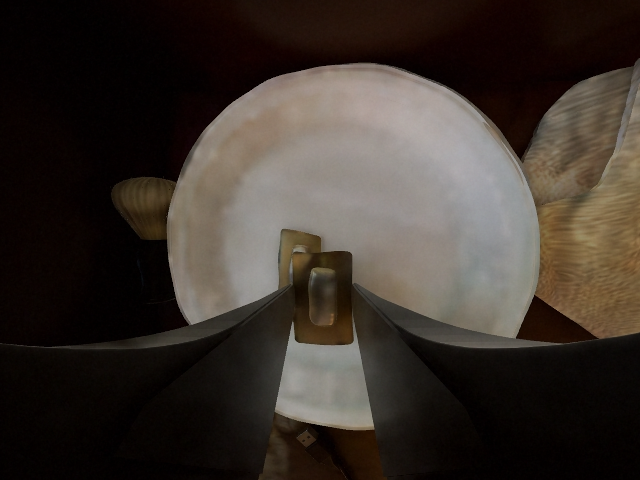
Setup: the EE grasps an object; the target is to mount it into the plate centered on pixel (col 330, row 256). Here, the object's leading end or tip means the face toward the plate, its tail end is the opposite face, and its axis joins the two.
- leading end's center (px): [322, 299]
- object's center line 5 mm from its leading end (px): [321, 303]
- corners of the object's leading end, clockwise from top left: [288, 251], [352, 249], [353, 343], [295, 344]
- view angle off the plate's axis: 7.7°

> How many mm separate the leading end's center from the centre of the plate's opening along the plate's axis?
Unclear when looking along the axis: probably 19 to 34 mm. A side view would settle it.
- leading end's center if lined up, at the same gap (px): [327, 260]
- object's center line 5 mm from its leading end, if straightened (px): [320, 302]
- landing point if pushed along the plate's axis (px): [326, 289]

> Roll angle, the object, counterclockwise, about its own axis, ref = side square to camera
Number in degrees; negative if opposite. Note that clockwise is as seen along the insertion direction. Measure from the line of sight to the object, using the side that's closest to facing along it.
5.9

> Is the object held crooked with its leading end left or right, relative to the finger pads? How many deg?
Can't tell exactly from this view: somewhere between 23.0° left and 4.0° right. I'd look again from closer, or from another side.

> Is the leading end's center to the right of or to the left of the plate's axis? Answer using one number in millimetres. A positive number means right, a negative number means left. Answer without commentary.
-3.3

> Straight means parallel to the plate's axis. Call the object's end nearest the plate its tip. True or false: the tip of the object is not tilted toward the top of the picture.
False

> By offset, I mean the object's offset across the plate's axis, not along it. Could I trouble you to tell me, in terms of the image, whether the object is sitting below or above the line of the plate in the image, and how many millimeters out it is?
Below, 23.2 mm

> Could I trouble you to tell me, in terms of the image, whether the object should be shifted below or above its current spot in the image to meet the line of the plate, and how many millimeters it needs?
Above, 23.2 mm
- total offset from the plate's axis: 23.5 mm
